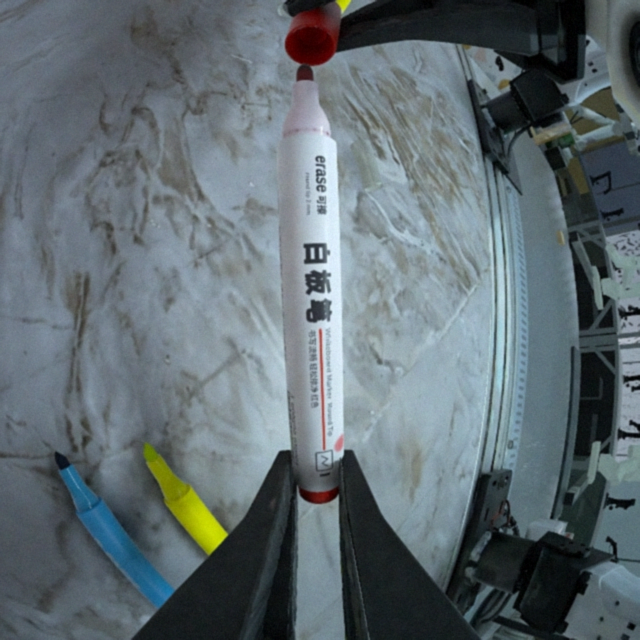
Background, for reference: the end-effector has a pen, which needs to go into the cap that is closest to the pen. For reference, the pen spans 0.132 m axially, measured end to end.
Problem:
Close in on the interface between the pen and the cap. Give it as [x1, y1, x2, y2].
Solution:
[230, 0, 400, 170]
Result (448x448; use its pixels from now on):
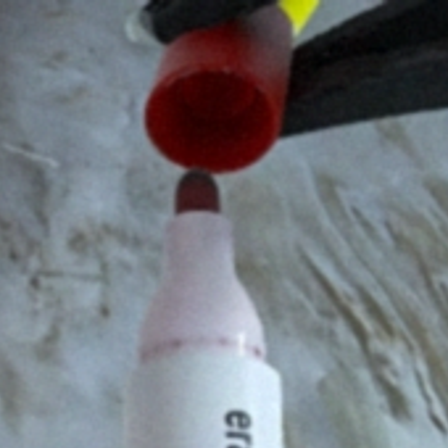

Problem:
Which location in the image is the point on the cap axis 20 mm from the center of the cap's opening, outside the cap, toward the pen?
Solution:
(195, 194)

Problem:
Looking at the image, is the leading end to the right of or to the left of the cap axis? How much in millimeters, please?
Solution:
0.4 mm left

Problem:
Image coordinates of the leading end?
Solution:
(196, 170)

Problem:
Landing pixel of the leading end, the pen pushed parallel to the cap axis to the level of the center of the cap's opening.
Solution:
(204, 138)

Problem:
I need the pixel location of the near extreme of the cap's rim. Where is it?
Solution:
(223, 72)

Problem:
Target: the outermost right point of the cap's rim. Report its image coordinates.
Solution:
(270, 131)

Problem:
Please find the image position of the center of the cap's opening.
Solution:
(212, 120)

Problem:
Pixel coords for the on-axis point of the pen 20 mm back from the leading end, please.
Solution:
(200, 323)

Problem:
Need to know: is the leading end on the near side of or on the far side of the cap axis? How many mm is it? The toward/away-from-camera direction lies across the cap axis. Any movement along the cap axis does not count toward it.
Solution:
2.6 mm to the far side

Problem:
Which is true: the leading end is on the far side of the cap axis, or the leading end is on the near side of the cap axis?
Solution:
far side

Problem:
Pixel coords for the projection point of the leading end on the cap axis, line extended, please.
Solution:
(205, 151)

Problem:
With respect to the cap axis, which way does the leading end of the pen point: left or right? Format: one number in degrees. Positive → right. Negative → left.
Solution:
-10.3

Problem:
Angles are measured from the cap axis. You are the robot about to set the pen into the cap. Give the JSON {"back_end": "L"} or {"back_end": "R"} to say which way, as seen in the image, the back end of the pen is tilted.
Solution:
{"back_end": "R"}

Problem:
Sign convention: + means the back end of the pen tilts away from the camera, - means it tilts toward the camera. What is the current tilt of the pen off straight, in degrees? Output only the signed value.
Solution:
+27.2

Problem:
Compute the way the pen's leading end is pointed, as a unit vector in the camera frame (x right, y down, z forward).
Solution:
[-0.03, -0.98, -0.20]

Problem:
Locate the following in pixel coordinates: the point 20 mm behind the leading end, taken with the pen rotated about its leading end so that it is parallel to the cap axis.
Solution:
(176, 261)

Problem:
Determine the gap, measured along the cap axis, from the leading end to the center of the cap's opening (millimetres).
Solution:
9.2
